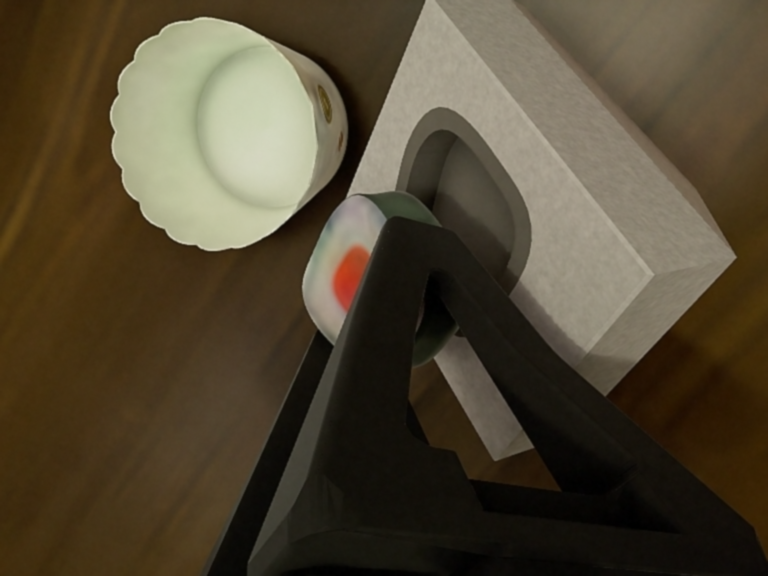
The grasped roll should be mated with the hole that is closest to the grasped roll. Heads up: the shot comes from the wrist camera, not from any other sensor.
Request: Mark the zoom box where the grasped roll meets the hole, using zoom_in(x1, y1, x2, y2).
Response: zoom_in(190, 50, 660, 520)
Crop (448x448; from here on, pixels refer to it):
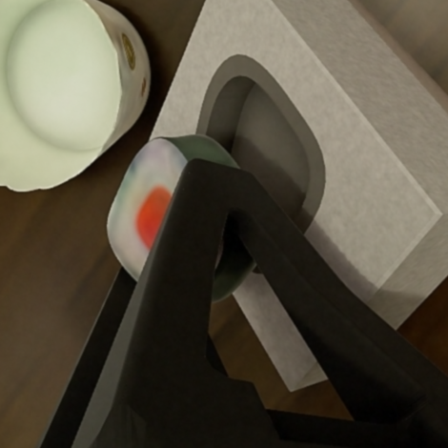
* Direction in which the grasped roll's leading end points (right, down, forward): [0.75, -0.12, 0.65]
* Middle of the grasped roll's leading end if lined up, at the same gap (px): [198, 174]
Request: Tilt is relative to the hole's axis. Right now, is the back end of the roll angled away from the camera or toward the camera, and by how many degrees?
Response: Toward the camera, 9 degrees
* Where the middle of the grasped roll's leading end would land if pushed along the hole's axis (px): [258, 210]
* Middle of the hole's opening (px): [248, 167]
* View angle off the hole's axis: 53°
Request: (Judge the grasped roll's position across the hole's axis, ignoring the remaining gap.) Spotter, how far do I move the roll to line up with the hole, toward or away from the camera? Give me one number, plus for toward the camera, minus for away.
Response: -1.1 mm
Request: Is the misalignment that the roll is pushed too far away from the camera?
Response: No
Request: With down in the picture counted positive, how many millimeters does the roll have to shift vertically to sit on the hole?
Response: -10.3 mm
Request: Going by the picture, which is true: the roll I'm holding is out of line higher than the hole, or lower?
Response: lower
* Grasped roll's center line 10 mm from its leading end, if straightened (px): [170, 226]
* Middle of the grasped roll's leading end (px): [208, 219]
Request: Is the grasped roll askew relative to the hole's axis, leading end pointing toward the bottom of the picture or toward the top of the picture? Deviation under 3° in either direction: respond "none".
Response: none
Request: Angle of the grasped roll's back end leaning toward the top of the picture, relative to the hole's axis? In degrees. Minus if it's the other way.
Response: +1
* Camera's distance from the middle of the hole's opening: 18.0 cm
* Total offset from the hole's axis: 10.3 mm
